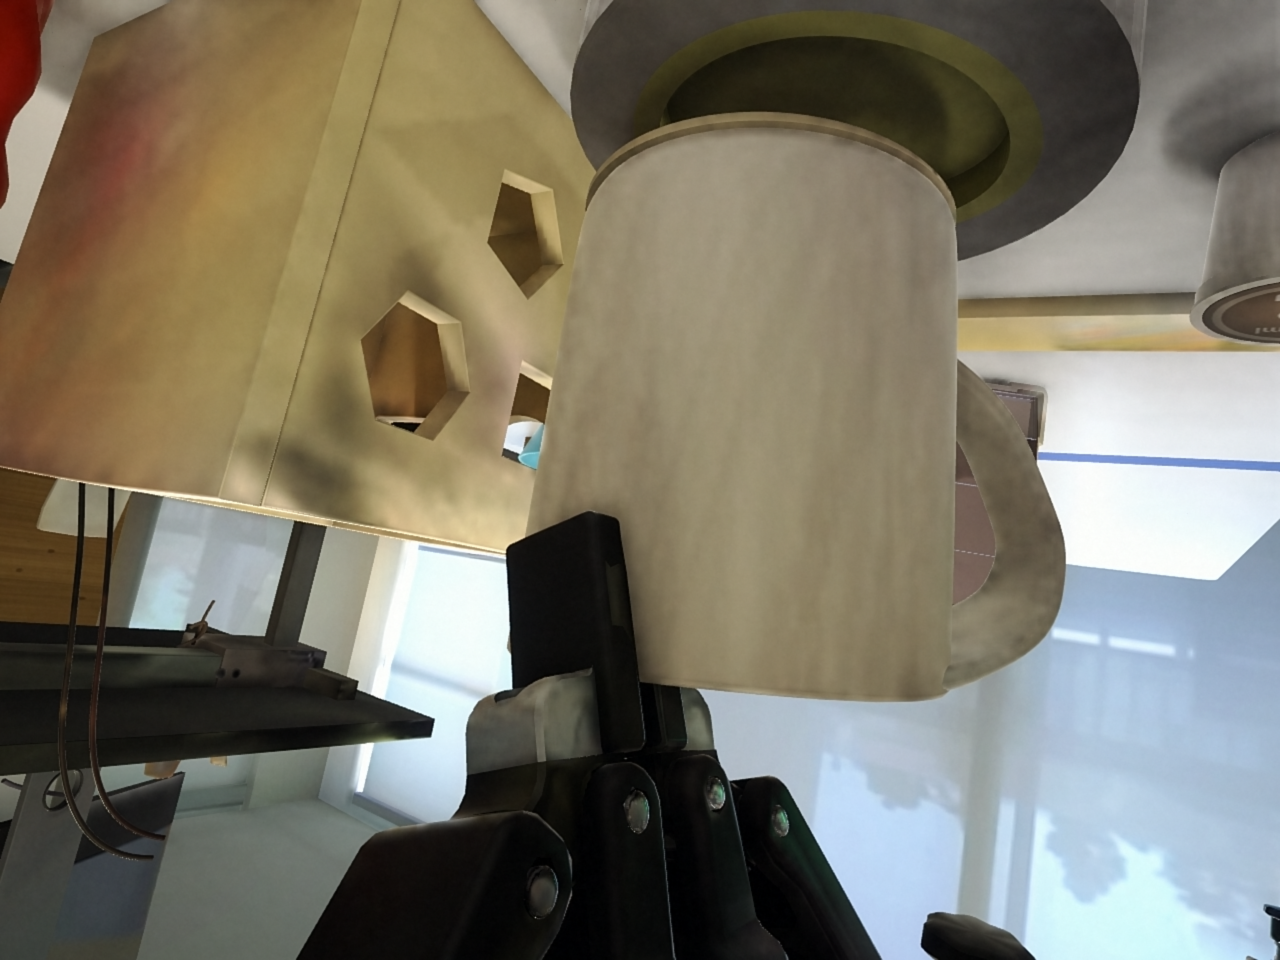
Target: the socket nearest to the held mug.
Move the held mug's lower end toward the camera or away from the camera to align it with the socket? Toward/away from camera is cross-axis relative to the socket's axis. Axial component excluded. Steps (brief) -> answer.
Leading end at (763, 226), socket at (825, 157)
Gap along the axis ≈ 29.0 mm
Pushed straight in, it lands at (782, 115)
Its miss has a component of 38.5 px toward the camera
Scale that way ≈ 2.57 px/mm
Offset = 38.5 / 2.57 = 15.0 mm
So: Away
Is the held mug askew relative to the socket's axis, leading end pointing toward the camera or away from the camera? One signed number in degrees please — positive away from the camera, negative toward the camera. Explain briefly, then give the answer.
If it were straight, the held mug would be seen about 61° from end-on
It's seen about 59° from end-on
Its rear end leans 61 - 59 = 2° toward the camera, so its leading end points away from the camera
So: 2
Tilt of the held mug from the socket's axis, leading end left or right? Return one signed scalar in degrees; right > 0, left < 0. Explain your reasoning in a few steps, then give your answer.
Leading end at (763, 226)
50 mm back along its center line: (742, 430)
If it were straight, that would be at (729, 431)
The difference has a component of 12.8 px right
At about 4.51 px/mm, that's 12.8 / 4.51 = 2.8 mm
Its rear end leans asin(2.8 / 50) = 3° that way, so its leading end points left
So: -3
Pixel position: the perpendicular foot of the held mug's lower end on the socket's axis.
(808, 261)
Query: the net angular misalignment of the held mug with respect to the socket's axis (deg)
4 degrees
